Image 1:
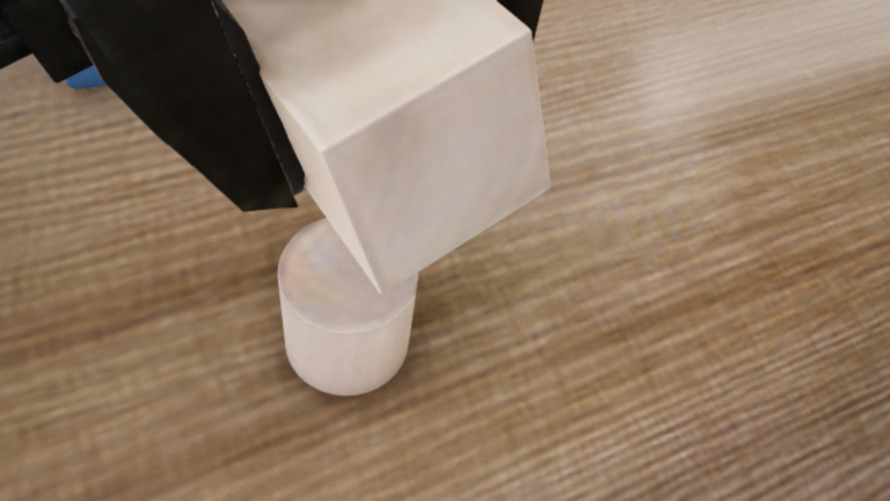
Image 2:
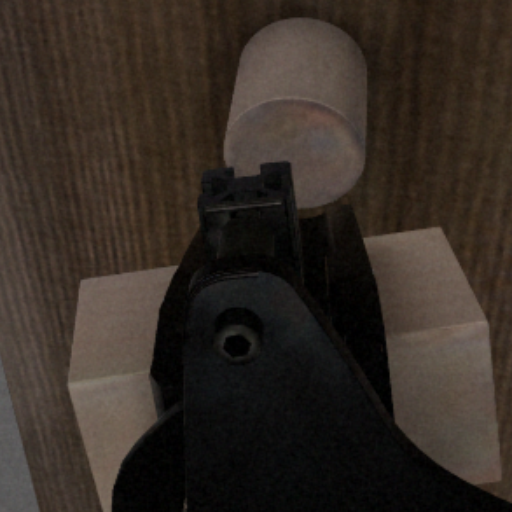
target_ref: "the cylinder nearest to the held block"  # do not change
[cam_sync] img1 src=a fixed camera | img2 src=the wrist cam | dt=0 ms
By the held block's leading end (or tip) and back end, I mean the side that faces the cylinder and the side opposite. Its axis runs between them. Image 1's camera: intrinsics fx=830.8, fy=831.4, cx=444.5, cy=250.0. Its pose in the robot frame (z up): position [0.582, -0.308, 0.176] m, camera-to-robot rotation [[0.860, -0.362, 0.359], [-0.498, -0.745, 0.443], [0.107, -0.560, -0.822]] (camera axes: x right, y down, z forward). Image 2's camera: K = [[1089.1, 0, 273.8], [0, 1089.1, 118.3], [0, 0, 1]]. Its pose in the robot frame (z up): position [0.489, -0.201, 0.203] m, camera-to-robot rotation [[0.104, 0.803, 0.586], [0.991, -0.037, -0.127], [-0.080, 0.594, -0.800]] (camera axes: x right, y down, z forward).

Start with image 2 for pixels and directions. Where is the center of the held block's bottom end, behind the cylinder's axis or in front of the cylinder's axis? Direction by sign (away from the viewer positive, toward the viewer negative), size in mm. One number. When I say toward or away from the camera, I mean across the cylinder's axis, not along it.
3.2
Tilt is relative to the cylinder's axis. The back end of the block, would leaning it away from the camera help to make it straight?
Yes
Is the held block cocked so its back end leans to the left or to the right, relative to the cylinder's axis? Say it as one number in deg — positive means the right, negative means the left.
8
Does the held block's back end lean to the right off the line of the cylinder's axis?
Yes
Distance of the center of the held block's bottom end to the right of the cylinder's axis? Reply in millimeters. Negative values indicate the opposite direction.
-0.3
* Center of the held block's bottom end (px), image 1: (371, 125)
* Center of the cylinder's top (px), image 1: (348, 269)
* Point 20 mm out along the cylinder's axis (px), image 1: (350, 211)
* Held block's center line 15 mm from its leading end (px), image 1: (347, 54)
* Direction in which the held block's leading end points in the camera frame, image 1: [0.17, 0.59, 0.79]
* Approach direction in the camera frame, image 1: [-0.11, 0.56, 0.82]
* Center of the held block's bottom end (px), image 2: (274, 325)
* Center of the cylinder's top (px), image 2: (293, 156)
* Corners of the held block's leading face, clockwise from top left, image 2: (80, 278), (445, 224), (456, 369), (112, 420)
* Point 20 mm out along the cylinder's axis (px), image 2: (286, 223)
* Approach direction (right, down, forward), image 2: [0.08, -0.59, 0.80]
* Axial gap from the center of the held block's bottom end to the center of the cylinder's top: 42.8 mm
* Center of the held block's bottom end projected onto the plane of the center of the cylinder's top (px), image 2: (291, 168)
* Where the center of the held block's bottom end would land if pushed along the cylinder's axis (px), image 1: (364, 267)
